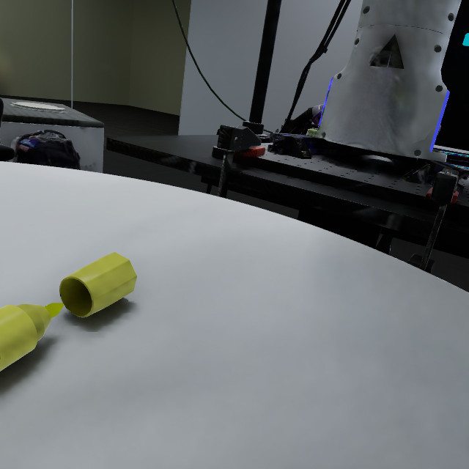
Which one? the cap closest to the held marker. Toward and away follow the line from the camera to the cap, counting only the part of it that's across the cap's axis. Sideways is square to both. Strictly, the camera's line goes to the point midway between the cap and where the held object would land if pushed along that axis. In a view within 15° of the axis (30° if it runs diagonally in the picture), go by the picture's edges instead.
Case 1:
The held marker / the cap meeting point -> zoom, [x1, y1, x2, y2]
[0, 230, 130, 360]
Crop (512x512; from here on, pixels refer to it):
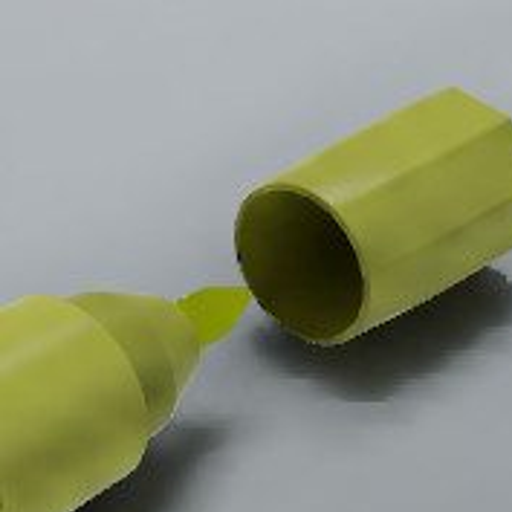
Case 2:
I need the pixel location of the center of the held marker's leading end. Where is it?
(235, 298)
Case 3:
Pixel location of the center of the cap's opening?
(299, 265)
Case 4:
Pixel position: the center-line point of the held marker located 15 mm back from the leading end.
(84, 381)
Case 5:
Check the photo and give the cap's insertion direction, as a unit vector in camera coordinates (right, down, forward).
[0.38, -0.27, 0.88]
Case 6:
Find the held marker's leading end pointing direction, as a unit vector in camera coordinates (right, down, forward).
[0.36, -0.26, 0.89]
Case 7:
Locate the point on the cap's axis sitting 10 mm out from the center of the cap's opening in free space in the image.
(210, 314)
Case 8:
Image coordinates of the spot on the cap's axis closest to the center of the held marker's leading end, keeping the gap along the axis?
(240, 297)
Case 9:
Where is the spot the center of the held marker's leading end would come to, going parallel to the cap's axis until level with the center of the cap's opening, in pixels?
(295, 265)
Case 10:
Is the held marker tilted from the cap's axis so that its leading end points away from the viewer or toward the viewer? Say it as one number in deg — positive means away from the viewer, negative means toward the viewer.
1
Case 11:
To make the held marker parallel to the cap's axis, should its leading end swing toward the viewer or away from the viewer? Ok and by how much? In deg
toward, 1°
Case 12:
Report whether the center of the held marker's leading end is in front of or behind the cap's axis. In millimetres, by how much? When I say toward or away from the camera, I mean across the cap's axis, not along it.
behind, 0.6 mm
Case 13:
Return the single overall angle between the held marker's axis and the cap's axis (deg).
1°
